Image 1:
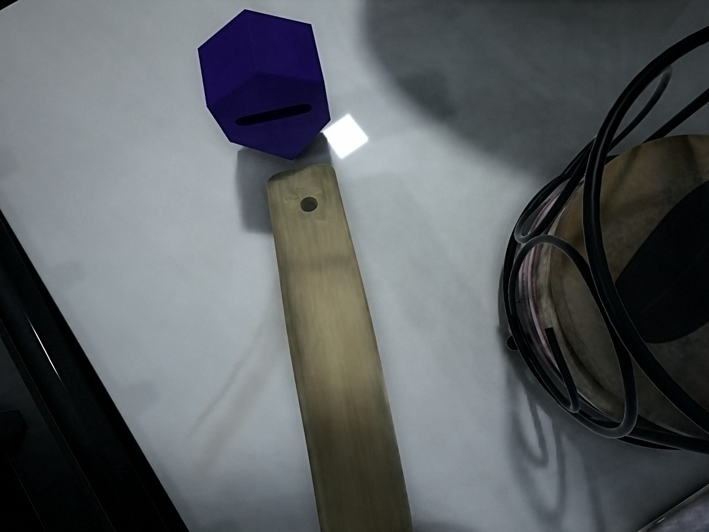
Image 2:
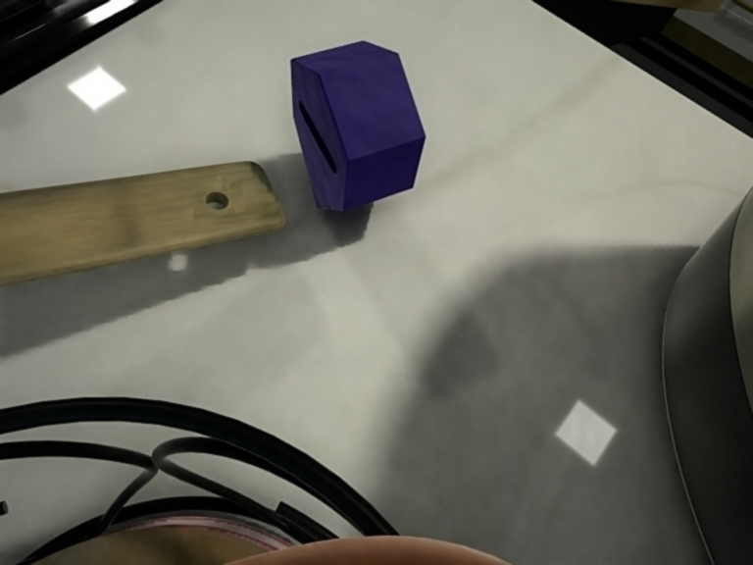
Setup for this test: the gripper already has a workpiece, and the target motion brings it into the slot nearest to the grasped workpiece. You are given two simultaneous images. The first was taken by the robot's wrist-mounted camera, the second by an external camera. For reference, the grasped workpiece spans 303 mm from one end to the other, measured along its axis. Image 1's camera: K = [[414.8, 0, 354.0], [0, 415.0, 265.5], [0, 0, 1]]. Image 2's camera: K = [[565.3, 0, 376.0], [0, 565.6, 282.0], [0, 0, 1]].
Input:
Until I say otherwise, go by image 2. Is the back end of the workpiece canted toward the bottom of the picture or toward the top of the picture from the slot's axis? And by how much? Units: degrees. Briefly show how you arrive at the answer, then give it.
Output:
Leading end at [271, 193]
50 mm back along its center line: [91, 222]
If it were straight, that would be at [100, 248]
The difference has a component of 28.5 px toward the top of the picture
At about 3.87 px/mm, that's 28.5 / 3.87 = 7.4 mm
Its back end leans asin(7.4 / 50) = 9° that way, so its leading end points toward the bottom of the picture
Answer: up, 9°

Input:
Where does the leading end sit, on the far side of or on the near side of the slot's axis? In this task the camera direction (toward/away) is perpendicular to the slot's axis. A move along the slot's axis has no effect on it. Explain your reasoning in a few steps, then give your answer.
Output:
Image 2: leading end at [271, 193], slot at [317, 136]
Image 1: leading end at [299, 172], slot at [273, 115]
Let g be the gap along the axis, d the offset away from image 2's camera, and s the offset downward in image 2
s ≈ 11.7 mm
In image 2 it looks 18.1 mm out along the axis: 0.96 g + 0.26 d - 0.01 s = 18.1
In image 1 it looks 5.5 mm across the axis (right is positive): -0.51 d + 0.86 s = 5.5
Solving: g = 16.6 mm, d = 8.9 mm
Answer: far side

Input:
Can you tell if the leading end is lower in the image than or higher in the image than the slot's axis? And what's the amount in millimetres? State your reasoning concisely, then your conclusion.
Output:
Leading end at [271, 193], slot at [317, 136]
Gap along the axis ≈ 16.4 mm
Pushed straight in, it lands at [321, 177]
Its miss has a component of 40.4 px toward the bottom of the picture
Scale that way ≈ 3.44 px/mm
Offset = 40.4 / 3.44 = 11.7 mm
Answer: lower, 11.7 mm

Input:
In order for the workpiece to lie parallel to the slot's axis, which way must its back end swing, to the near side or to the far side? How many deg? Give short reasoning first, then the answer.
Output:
If it were straight, the workpiece would be seen about 81° from end-on
It's seen about 68° from end-on
Its back end leans 81 - 68 = 13° to the near side, so its leading end points to the far side
Answer: far side, 13°
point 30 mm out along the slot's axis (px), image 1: [288, 192]
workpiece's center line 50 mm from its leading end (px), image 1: [322, 288]
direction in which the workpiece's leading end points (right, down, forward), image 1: [-0.21, -0.86, 0.46]
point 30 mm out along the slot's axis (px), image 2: [216, 166]
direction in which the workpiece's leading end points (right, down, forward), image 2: [0.83, -0.23, 0.51]
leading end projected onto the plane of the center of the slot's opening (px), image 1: [291, 133]
